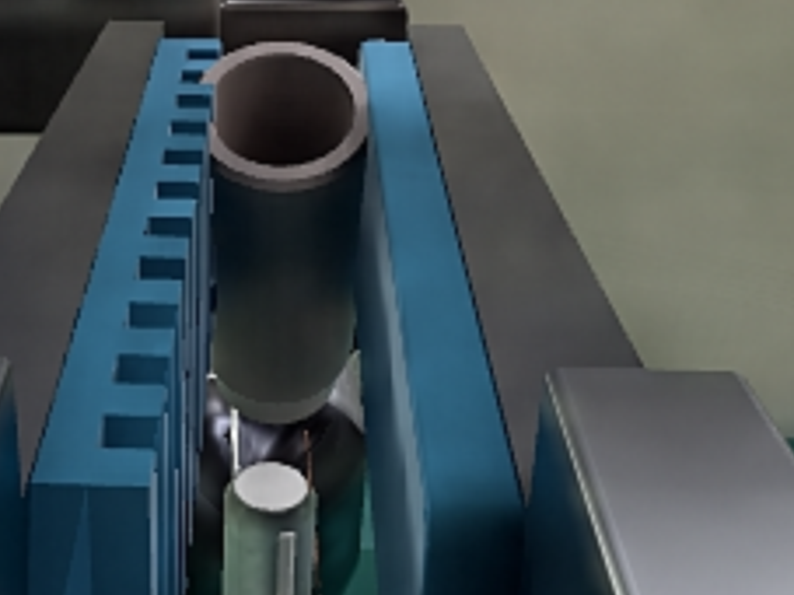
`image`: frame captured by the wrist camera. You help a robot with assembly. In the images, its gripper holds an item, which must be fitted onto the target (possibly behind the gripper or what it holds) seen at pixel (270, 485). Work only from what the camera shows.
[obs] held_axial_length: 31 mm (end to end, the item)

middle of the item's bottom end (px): [275, 368]
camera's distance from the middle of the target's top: 11.2 cm
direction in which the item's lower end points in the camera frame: [0.02, 0.60, 0.80]
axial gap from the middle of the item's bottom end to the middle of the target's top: 1.25 cm
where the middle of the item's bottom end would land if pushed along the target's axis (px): [270, 500]
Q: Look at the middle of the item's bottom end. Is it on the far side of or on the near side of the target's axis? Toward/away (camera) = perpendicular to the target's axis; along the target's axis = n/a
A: near side
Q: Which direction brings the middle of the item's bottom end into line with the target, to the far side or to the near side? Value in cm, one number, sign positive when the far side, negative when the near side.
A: +0.18
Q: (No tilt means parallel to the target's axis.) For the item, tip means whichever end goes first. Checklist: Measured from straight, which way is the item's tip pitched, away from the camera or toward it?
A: The tip is pitched 27° away from the camera.
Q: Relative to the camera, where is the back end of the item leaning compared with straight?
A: Toward the camera
